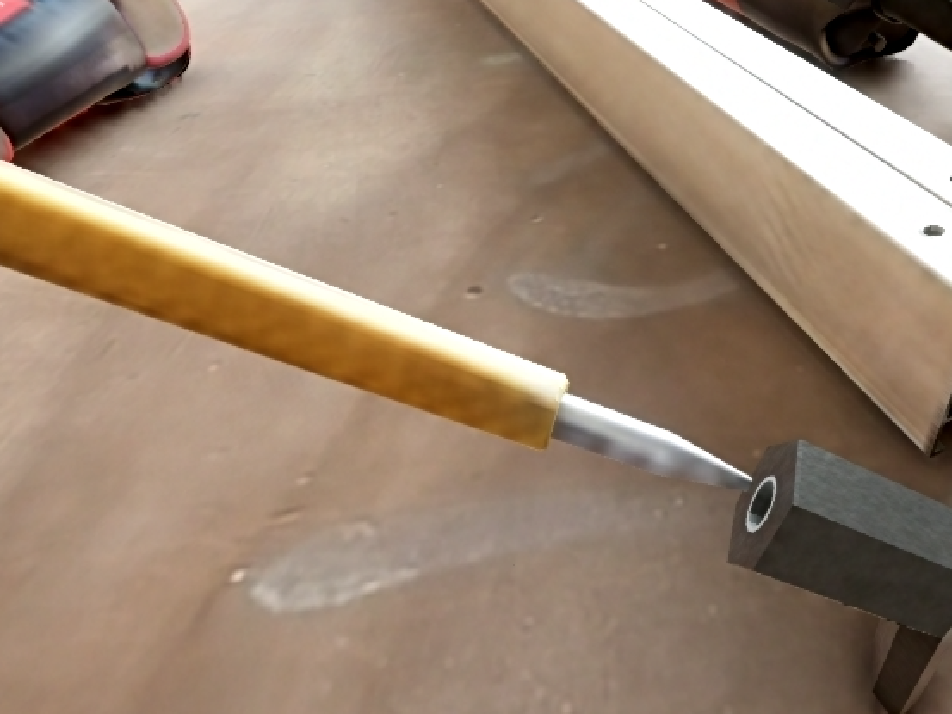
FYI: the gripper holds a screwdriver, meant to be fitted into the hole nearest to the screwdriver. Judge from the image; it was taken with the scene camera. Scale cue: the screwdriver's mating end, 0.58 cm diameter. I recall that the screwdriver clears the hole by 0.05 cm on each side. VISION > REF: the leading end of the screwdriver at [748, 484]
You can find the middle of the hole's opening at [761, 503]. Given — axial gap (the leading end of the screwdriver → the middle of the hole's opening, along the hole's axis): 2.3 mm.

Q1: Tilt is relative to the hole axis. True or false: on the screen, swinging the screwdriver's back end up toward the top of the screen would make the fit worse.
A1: False
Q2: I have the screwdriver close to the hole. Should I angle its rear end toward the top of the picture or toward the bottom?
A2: Top
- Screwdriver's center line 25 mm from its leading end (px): [562, 417]
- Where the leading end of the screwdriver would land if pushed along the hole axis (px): [763, 490]
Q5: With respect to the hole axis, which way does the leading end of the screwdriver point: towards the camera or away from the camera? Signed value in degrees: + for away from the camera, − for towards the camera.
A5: -4
